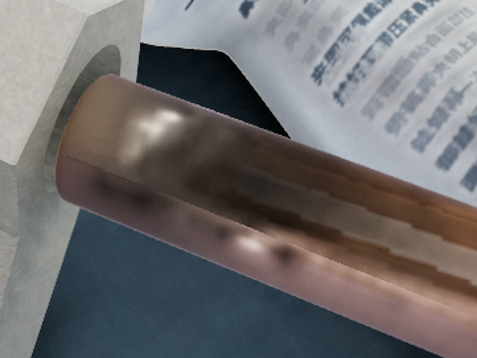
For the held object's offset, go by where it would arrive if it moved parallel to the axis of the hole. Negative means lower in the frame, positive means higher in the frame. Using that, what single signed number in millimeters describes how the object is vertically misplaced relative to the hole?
-2.7 mm

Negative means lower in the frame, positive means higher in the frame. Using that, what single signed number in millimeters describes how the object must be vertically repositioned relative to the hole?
+2.7 mm

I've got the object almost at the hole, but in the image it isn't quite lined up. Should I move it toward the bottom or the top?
top

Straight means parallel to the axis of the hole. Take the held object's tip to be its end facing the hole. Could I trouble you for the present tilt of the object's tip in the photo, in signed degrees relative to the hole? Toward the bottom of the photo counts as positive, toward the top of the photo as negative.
+3.4°

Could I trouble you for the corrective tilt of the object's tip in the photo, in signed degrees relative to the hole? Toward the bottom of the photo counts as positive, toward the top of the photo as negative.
-3.4°

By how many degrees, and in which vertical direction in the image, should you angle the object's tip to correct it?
3.4° up

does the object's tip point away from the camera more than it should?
yes

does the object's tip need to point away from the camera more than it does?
no

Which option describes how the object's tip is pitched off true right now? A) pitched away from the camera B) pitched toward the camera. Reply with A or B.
A
